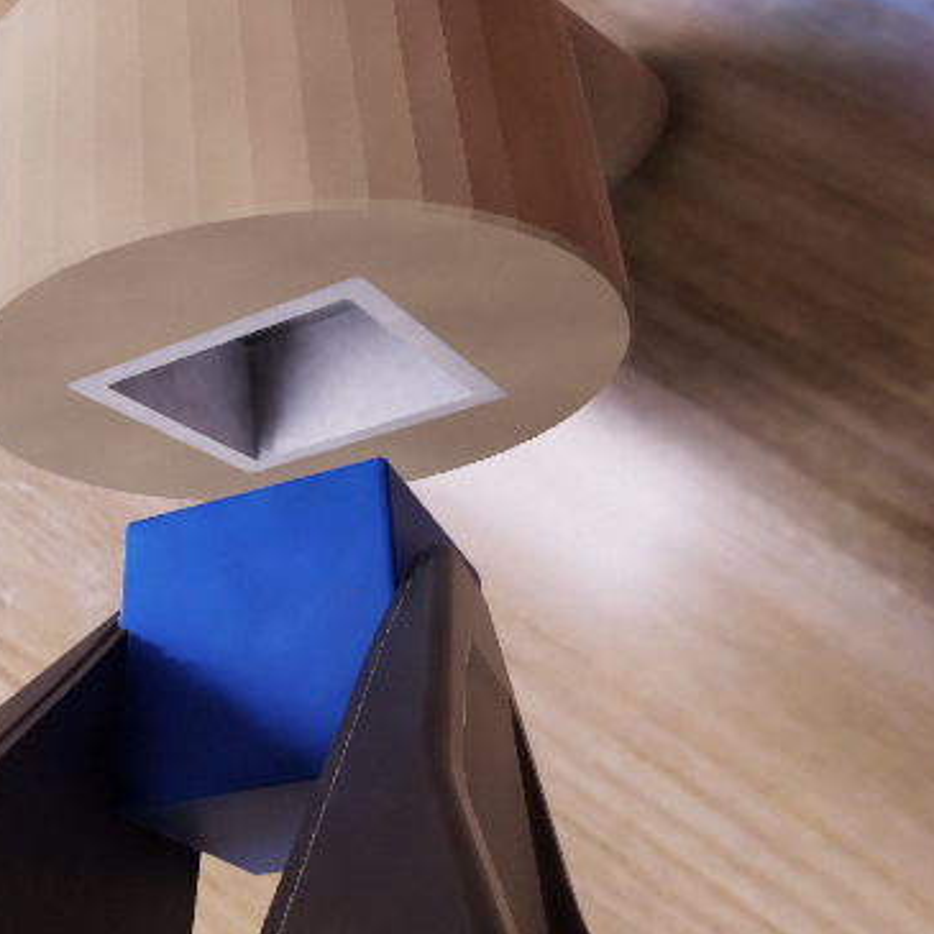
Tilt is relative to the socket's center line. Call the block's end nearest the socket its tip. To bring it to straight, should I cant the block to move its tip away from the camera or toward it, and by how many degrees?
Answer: Tip toward the camera, 10.2°

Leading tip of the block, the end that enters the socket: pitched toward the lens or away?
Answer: Away

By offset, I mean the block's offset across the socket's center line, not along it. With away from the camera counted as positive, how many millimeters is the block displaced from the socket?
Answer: -5.0 mm

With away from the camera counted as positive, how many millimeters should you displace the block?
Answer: 5.0 mm

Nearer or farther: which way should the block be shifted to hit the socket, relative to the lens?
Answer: Farther

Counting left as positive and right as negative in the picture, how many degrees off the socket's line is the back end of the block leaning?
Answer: 2.7°

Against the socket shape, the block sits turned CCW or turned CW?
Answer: CW

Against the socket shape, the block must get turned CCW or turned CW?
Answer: CCW

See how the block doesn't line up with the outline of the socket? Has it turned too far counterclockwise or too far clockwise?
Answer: clockwise

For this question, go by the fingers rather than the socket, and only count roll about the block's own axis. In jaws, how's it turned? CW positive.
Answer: -3.2°

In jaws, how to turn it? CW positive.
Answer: +3.2°

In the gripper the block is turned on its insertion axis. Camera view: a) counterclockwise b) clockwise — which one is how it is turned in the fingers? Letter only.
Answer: a
